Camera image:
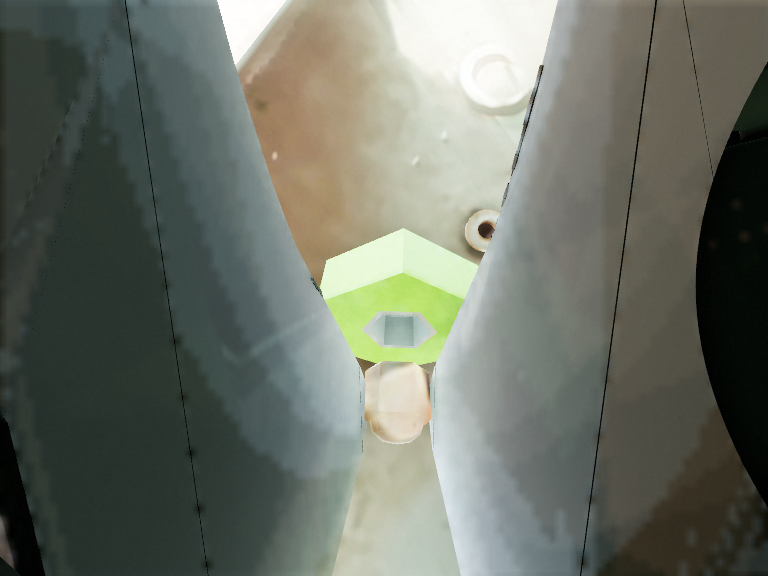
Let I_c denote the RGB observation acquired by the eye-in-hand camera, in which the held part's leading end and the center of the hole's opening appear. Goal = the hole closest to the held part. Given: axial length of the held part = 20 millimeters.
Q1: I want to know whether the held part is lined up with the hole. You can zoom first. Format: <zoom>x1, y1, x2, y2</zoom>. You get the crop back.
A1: <zoom>290, 280, 490, 480</zoom>
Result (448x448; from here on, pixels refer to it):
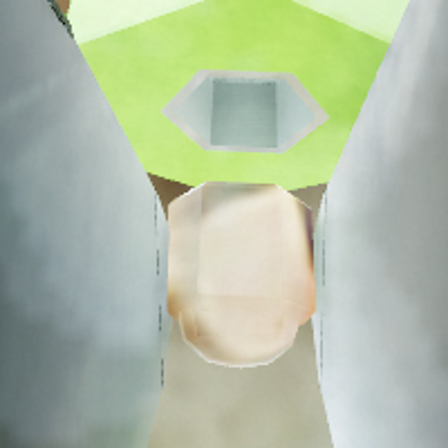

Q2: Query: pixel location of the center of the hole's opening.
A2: [244, 114]

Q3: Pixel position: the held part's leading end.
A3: [240, 199]

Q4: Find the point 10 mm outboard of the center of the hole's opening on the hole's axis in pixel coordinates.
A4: [243, 175]

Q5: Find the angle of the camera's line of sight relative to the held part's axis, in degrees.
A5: 72

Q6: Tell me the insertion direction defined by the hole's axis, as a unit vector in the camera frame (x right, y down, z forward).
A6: [0.05, -0.76, 0.65]

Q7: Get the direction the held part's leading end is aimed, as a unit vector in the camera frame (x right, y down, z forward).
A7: [0.04, -0.85, 0.53]

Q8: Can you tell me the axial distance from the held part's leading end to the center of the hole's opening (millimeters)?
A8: 13.7

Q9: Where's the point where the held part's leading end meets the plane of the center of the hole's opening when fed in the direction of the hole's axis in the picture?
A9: [242, 113]

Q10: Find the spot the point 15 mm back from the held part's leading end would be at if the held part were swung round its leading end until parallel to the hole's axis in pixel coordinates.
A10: [237, 313]

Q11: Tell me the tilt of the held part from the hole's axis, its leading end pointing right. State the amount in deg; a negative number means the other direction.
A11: 0

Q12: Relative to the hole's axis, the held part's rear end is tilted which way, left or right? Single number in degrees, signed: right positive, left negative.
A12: 0

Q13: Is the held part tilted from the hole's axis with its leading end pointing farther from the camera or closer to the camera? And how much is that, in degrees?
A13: 8 degrees closer

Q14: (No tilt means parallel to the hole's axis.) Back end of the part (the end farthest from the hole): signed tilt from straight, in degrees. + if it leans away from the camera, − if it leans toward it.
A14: 8°
